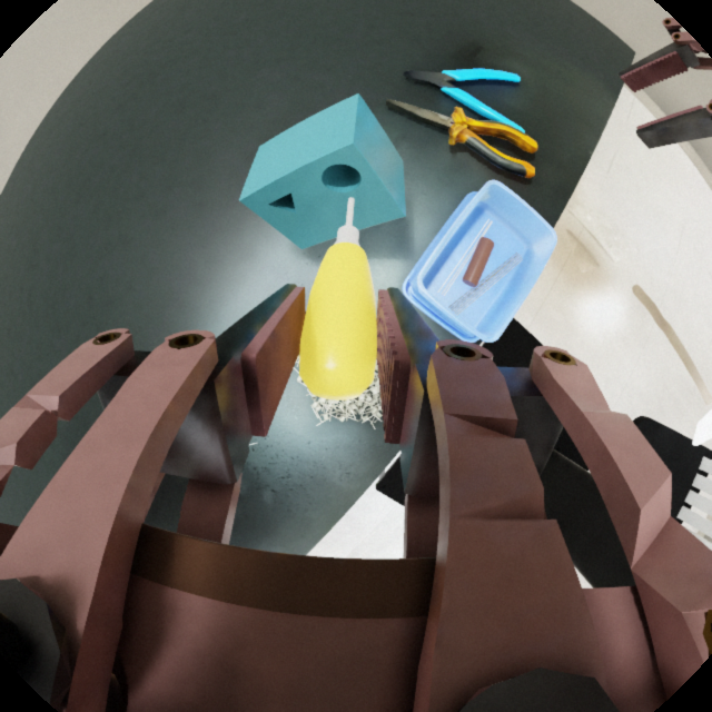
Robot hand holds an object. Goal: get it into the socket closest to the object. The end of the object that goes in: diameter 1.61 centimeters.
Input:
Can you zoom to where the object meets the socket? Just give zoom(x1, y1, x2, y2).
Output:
zoom(250, 120, 470, 340)
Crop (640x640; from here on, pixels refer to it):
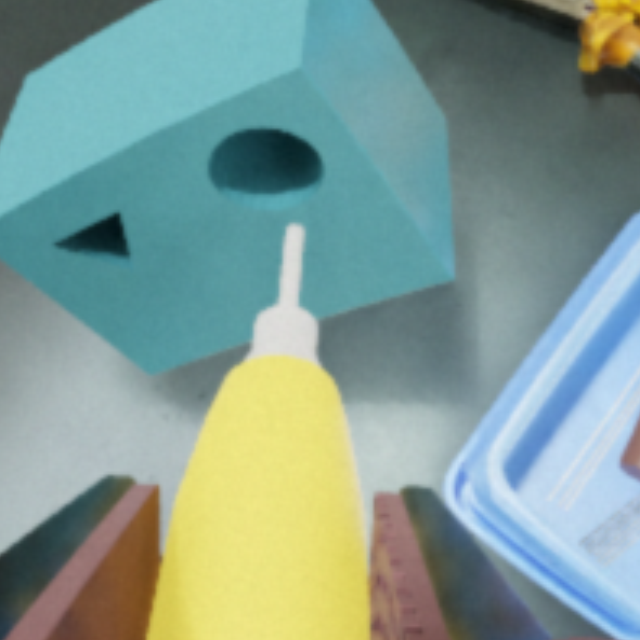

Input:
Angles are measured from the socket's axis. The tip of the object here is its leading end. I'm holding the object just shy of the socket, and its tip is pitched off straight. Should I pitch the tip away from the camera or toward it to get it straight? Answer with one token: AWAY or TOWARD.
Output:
TOWARD

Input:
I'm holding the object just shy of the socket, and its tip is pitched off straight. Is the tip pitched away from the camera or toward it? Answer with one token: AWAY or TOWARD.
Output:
AWAY

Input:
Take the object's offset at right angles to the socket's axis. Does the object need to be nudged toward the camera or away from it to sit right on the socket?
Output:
Away from it

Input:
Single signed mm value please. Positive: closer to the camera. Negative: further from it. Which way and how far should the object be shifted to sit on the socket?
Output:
-2.7

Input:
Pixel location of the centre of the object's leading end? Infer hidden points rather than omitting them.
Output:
(295, 231)

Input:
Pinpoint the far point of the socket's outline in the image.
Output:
(262, 210)

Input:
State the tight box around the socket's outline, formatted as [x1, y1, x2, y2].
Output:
[208, 128, 323, 210]

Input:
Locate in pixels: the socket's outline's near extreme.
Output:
(269, 128)

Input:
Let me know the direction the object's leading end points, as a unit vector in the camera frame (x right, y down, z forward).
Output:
[0.04, -0.91, 0.42]

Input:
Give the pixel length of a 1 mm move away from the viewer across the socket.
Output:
4.0

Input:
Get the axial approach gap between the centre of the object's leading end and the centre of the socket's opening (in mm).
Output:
17.6 mm

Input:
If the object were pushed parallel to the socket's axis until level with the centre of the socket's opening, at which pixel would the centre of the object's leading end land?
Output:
(301, 163)
